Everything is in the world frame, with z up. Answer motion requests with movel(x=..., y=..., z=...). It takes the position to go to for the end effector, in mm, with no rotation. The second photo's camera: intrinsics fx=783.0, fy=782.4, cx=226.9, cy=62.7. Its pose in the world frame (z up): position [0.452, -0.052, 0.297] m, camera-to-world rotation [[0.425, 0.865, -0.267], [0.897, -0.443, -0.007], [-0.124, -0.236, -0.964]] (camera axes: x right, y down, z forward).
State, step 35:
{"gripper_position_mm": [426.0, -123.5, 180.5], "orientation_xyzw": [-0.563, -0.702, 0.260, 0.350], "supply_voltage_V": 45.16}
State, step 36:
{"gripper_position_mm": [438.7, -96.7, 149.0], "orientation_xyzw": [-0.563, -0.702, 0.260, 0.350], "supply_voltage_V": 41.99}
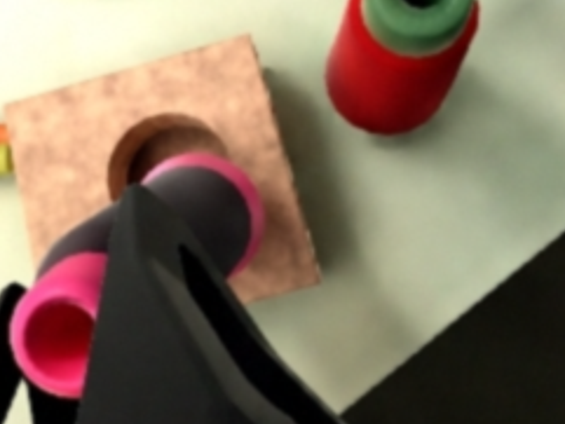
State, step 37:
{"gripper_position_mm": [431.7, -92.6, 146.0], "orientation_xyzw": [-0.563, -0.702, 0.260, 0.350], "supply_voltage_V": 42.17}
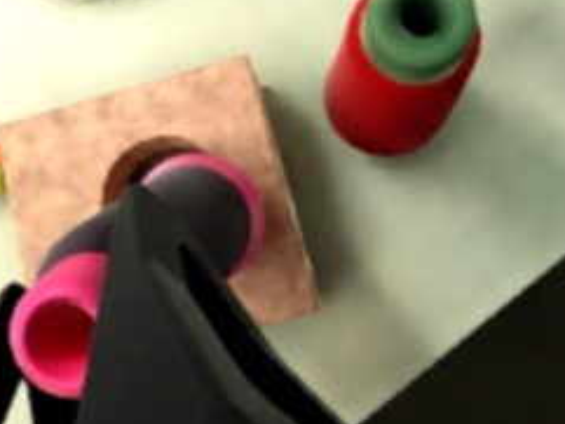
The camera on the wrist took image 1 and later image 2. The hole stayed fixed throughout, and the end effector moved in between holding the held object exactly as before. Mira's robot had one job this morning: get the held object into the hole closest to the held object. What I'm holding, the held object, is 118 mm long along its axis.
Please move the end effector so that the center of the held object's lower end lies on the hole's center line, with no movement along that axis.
movel(x=419.7, y=-101.8, z=146.0)
